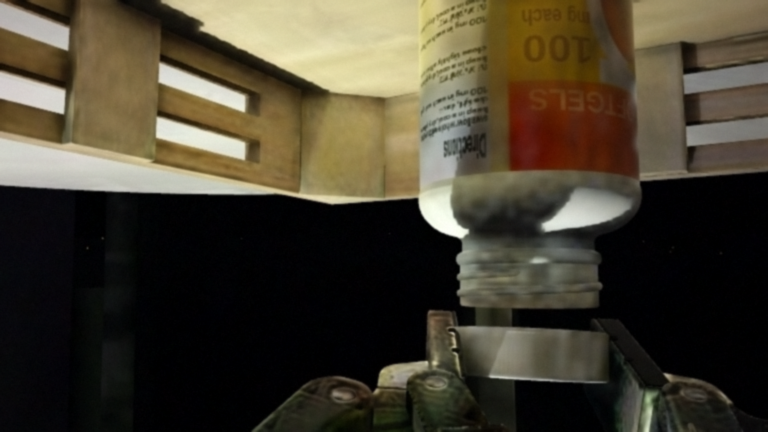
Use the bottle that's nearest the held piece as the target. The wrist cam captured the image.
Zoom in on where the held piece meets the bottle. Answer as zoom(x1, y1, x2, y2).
zoom(430, 202, 660, 432)
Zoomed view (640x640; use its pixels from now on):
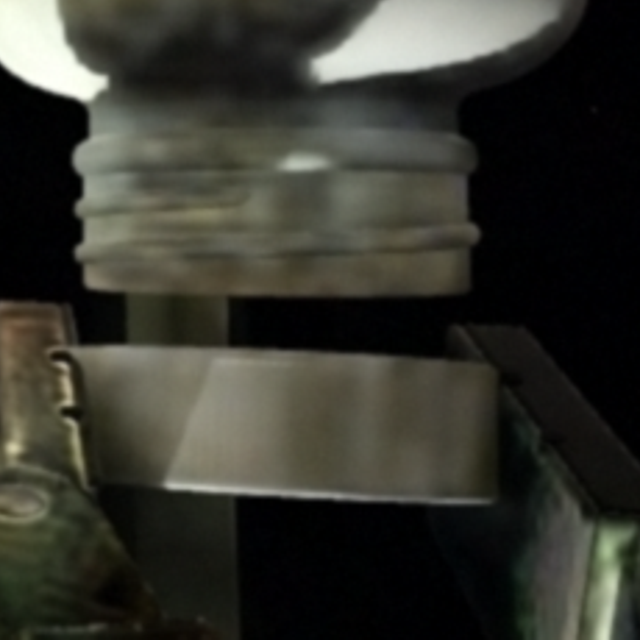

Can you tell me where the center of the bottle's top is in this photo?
(273, 289)

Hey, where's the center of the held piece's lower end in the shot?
(268, 359)

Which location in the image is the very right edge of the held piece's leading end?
(497, 368)

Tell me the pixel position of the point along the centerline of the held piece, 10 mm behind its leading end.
(268, 471)

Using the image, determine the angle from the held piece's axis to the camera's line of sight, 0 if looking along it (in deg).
88°

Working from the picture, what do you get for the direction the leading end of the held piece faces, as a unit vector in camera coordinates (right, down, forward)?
[0.05, -0.98, 0.21]

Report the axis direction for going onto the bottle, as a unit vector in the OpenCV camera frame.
[0.00, -0.99, 0.11]

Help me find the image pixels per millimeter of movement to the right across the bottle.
11.1

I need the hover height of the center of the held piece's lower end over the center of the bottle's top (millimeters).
6 mm

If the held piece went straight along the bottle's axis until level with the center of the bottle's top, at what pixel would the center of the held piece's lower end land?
(267, 289)

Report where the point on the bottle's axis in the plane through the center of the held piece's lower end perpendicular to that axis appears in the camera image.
(274, 359)

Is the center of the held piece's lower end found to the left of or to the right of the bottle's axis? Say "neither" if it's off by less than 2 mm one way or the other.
neither

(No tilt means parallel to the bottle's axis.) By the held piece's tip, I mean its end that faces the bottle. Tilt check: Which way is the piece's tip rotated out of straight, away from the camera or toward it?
The tip is rotated 6° away from the camera.

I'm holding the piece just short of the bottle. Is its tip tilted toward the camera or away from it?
Away from the camera.

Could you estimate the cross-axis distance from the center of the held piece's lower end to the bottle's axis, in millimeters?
1 mm
